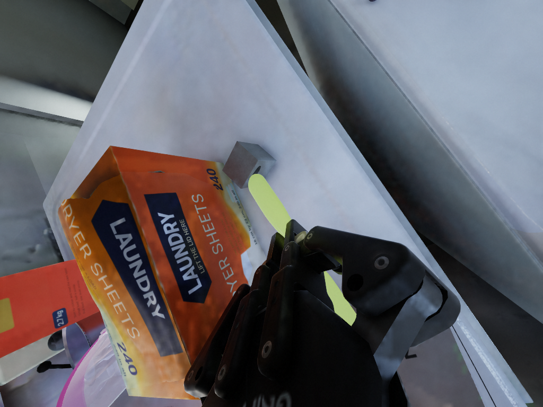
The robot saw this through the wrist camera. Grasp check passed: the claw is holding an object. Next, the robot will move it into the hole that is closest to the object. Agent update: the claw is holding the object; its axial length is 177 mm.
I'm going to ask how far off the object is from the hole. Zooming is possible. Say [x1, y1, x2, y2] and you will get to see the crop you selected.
[200, 140, 300, 240]
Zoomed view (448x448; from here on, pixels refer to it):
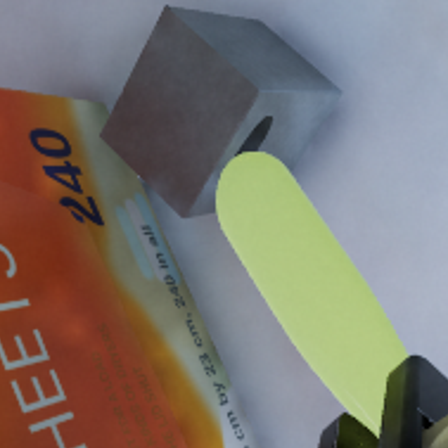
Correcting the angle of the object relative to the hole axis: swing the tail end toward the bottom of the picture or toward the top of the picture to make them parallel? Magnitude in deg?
up, 12°
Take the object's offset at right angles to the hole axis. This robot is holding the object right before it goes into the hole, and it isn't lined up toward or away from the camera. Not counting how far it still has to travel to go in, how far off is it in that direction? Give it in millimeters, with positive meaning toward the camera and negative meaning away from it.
+7 mm
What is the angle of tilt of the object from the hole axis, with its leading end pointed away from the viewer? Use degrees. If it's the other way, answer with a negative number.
5
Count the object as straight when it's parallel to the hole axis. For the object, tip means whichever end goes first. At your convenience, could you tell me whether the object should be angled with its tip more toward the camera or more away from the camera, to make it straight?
Toward
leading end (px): (230, 163)
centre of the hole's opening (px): (244, 155)
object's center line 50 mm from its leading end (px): (348, 344)
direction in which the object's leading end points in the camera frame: [-0.52, -0.80, 0.31]
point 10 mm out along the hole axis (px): (274, 183)
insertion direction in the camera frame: [-0.70, -0.67, 0.24]
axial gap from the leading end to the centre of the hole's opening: 2 mm
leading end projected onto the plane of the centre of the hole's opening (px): (225, 158)
